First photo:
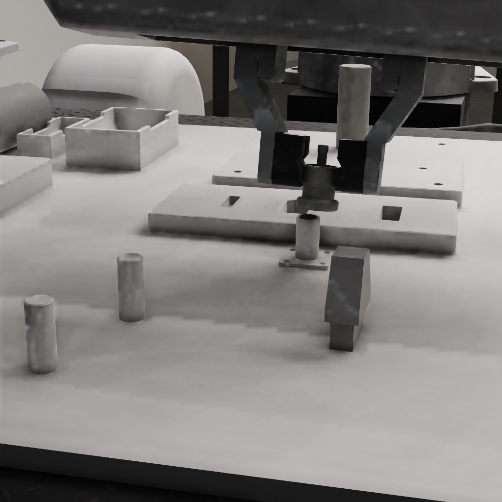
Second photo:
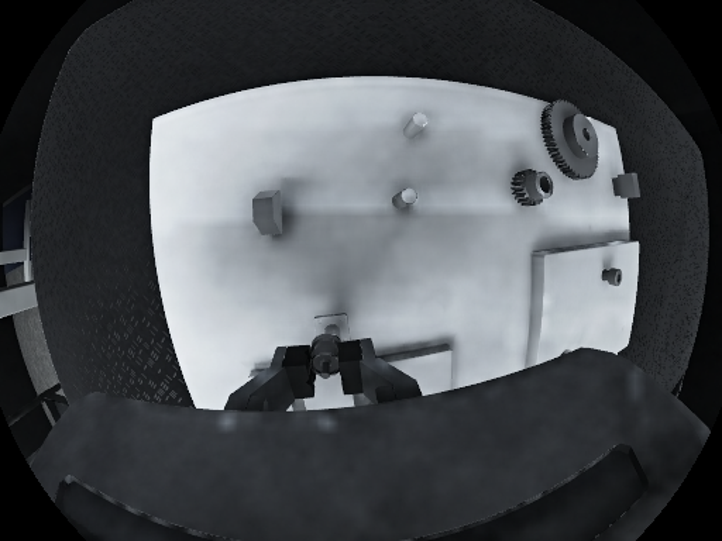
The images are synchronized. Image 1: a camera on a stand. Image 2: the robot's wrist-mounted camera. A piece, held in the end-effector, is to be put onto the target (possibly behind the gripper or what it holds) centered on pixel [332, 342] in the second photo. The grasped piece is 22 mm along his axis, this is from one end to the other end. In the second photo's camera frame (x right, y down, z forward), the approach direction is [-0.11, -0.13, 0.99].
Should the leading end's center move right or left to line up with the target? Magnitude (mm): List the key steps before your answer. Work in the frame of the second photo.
Leading end at (326, 346), target at (332, 342)
Gap along the axis ≈ 2.9 mm
Pushed straight on, it lands at (326, 343)
Its miss has a component of 5.8 px left
Scale that way ≈ 2.09 px/mm
Offset = 5.8 / 2.09 = 2.8 mm
=> right, 2.8 mm

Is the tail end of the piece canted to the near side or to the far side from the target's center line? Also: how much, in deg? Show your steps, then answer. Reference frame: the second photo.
If it were straight, the piece would be seen about 24° from end-on
It's seen about 33° from end-on
Its tail end leans 33 - 24 = 9° to the far side, so its leading end points to the near side
=> far side, 9°
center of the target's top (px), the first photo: (308, 216)
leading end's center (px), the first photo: (316, 208)
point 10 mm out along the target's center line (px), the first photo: (309, 188)
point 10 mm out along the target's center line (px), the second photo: (332, 350)
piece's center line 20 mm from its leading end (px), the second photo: (325, 372)
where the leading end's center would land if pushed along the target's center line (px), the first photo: (316, 216)

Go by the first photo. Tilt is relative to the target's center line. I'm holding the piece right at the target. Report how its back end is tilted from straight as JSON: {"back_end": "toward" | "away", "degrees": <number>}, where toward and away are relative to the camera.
{"back_end": "away", "degrees": 9}

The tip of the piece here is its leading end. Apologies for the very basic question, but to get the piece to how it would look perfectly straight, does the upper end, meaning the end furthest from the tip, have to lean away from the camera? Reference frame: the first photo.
No
